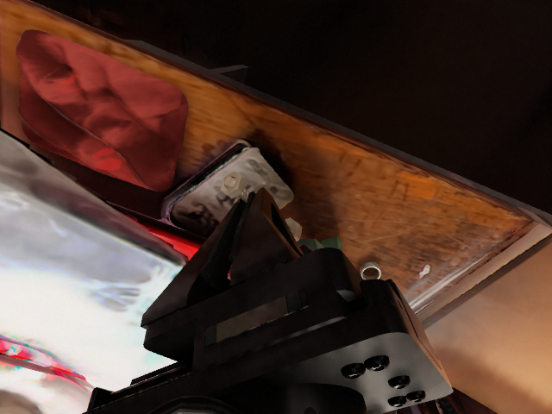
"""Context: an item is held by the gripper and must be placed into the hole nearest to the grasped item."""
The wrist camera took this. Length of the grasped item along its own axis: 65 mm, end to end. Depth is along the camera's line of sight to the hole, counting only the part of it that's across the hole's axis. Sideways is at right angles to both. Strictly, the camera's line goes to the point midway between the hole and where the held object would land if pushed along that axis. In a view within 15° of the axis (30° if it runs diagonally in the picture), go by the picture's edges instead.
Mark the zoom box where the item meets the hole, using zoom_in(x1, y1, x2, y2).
zoom_in(220, 160, 350, 290)
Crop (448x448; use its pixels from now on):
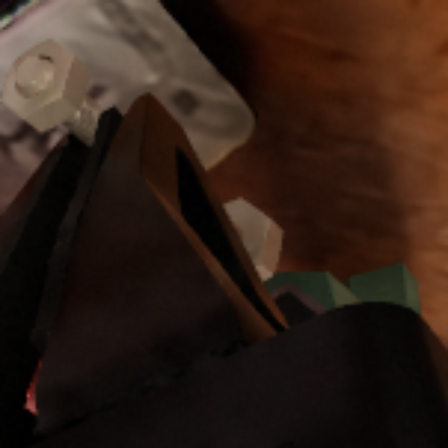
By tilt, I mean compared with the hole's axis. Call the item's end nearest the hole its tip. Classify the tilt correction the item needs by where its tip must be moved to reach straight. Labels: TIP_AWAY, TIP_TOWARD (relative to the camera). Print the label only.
TIP_TOWARD
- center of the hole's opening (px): (277, 333)
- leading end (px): (245, 252)
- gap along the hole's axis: 21.9 mm
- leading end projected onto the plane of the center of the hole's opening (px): (305, 302)
